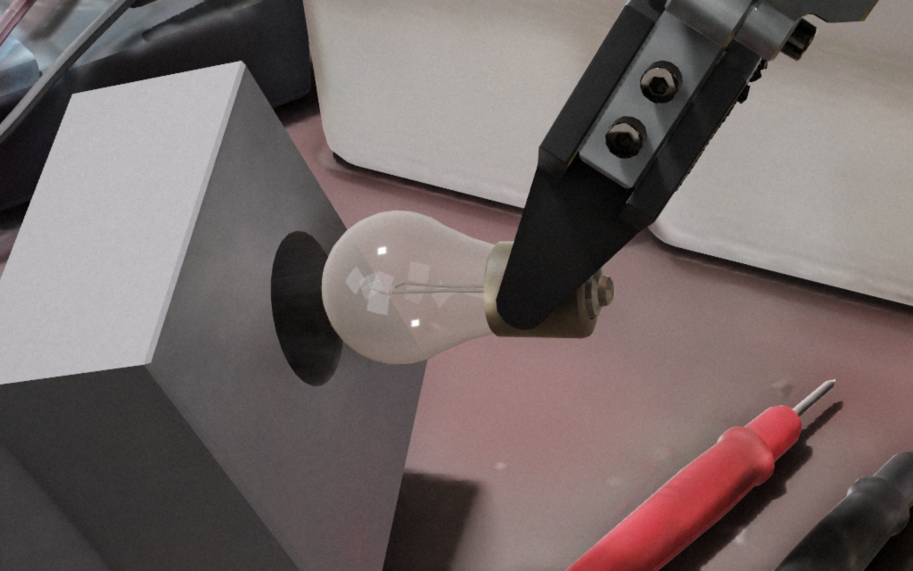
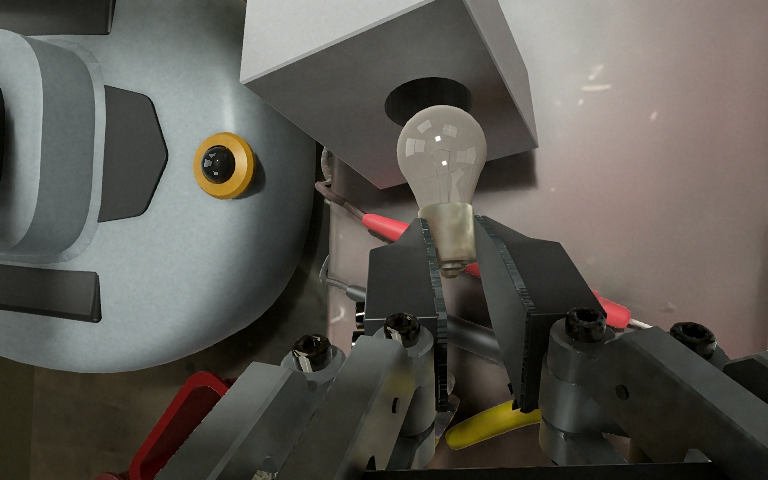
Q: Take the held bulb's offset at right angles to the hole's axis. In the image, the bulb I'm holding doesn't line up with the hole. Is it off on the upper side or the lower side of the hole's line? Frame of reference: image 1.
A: upper

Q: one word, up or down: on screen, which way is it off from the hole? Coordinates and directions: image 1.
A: up

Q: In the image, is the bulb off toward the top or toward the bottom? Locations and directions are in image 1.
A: Top

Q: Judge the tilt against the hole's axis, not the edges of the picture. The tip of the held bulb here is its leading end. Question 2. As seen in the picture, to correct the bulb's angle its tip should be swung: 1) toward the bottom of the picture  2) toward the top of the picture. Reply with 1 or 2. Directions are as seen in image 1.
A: 1

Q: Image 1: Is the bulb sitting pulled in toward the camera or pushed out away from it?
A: Pushed out away from the camera, 1.6 mm.

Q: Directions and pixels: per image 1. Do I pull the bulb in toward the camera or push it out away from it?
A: Pull it in toward the camera, 1.6 mm.

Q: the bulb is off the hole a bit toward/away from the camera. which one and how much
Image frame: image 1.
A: away, 1.6 mm

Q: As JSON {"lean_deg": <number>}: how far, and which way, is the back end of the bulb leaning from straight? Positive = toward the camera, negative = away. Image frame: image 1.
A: {"lean_deg": -4}

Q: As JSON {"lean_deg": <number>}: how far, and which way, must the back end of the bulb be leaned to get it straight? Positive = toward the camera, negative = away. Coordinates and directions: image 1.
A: {"lean_deg": 4}

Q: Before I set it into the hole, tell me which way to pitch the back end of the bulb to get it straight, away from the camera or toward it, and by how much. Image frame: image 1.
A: Toward the camera by 4°
